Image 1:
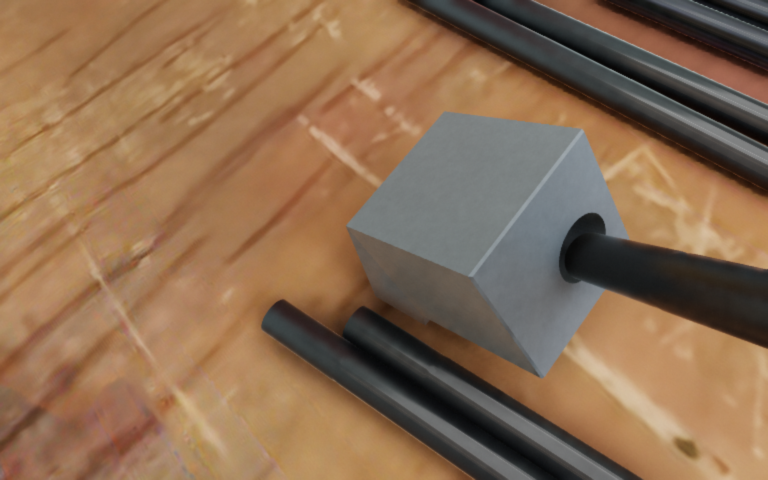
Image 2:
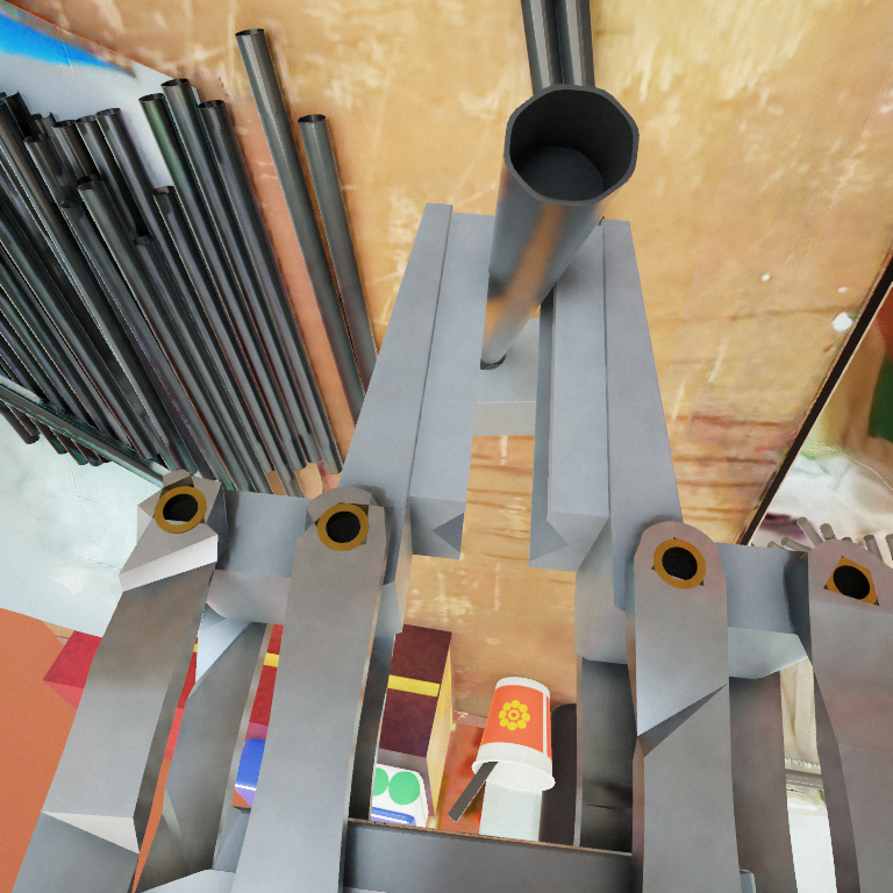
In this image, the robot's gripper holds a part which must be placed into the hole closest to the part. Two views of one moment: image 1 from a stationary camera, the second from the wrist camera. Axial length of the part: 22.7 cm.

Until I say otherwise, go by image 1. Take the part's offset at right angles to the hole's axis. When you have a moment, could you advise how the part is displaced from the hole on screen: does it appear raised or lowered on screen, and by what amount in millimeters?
Lowered, 1.4 mm
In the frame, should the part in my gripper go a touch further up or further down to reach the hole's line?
up
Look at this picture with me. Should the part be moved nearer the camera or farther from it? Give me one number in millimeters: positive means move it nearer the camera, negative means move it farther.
-1.1 mm
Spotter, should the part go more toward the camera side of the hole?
No
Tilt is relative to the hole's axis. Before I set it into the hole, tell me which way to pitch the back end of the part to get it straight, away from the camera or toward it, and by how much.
Away from the camera by 25°
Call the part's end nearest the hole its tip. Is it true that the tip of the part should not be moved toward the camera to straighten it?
No
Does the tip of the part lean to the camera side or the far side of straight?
It leans to the far side, by 25°.
